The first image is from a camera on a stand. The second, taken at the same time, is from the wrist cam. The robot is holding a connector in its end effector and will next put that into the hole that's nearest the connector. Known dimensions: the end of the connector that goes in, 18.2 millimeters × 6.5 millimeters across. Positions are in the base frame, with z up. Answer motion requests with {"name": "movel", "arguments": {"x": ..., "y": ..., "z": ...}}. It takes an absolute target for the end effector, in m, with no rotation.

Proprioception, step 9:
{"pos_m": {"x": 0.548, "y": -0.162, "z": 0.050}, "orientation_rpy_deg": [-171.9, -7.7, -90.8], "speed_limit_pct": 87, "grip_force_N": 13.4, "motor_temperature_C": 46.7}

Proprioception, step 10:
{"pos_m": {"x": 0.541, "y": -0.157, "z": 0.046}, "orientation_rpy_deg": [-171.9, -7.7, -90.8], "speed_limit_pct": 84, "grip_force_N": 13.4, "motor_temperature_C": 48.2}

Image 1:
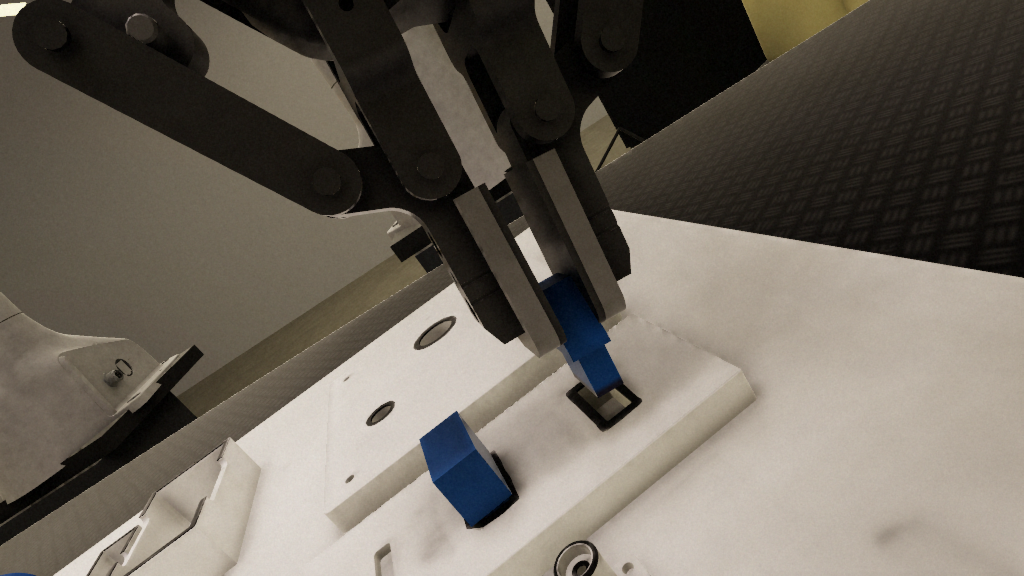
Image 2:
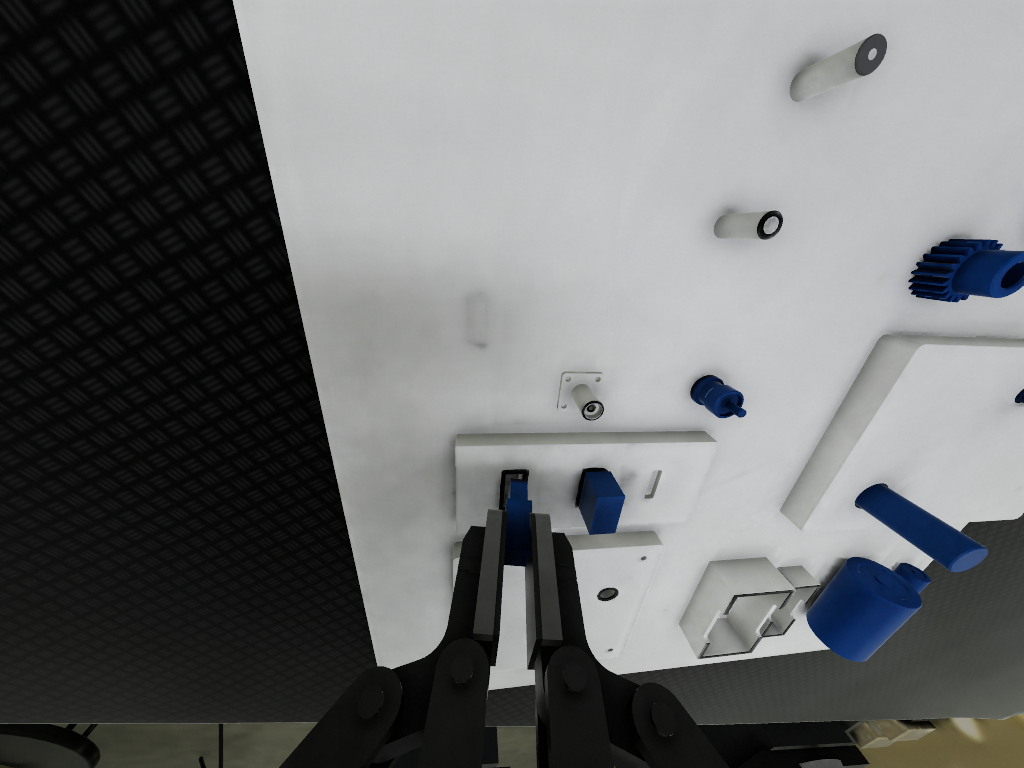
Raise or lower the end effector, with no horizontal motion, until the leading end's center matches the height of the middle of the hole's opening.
{"name": "movel", "arguments": {"x": 0.541, "y": -0.157, "z": 0.037}}

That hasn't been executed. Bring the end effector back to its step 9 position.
{"name": "movel", "arguments": {"x": 0.548, "y": -0.162, "z": 0.050}}
